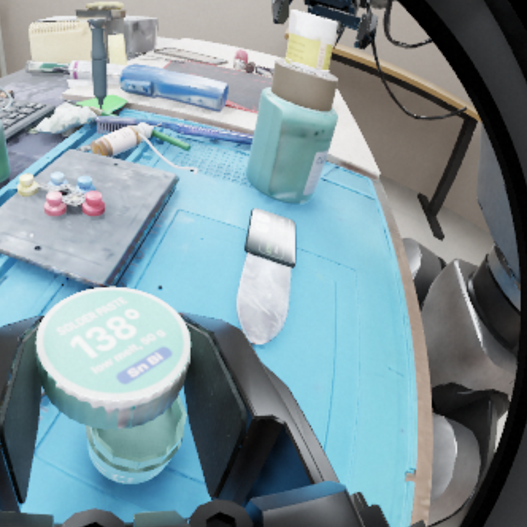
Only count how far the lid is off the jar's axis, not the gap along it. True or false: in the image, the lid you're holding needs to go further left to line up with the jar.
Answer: False

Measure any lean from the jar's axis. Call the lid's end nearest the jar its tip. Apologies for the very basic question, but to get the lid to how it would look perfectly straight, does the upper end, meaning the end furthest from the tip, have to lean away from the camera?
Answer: No

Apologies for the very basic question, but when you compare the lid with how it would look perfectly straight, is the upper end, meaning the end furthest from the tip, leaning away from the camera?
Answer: Yes

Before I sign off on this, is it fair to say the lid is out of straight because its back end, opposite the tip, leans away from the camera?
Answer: Yes
